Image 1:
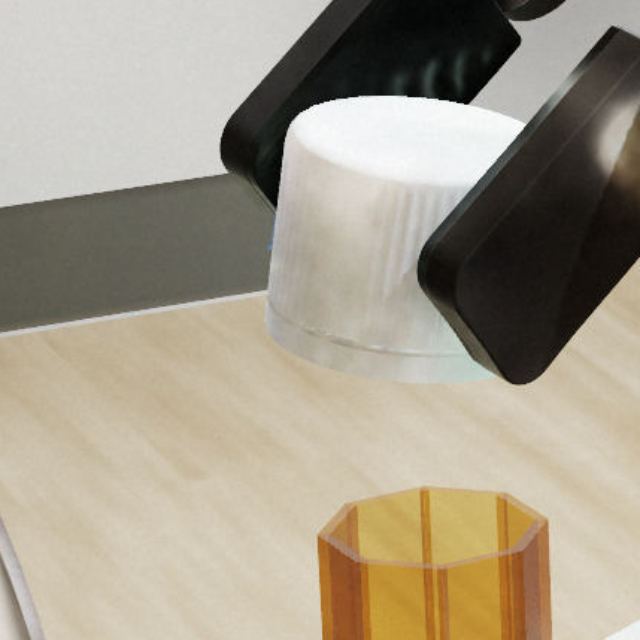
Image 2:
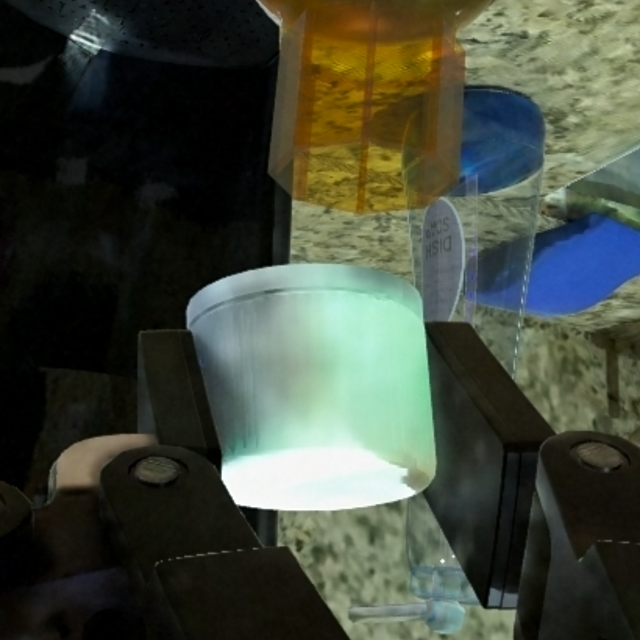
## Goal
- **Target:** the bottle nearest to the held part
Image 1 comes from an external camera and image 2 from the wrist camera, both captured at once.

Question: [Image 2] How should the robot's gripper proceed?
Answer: Swing the held part's back end 7° left and 4° away from the camera, pivoting on its leading end. Move the held part 6.7 mm right and 3.2 mm away from the camera. Then push it straight on.
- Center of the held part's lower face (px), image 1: (400, 334)
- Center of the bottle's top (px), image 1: (432, 526)
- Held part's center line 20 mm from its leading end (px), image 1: (416, 171)
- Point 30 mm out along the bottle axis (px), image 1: (422, 281)
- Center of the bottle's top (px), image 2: (361, 178)
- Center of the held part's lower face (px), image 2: (302, 308)
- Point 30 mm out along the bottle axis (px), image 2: (346, 380)
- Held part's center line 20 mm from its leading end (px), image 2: (307, 451)
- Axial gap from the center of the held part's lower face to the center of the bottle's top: 21.4 mm
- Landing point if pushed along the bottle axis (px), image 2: (315, 166)
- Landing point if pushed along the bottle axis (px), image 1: (408, 506)
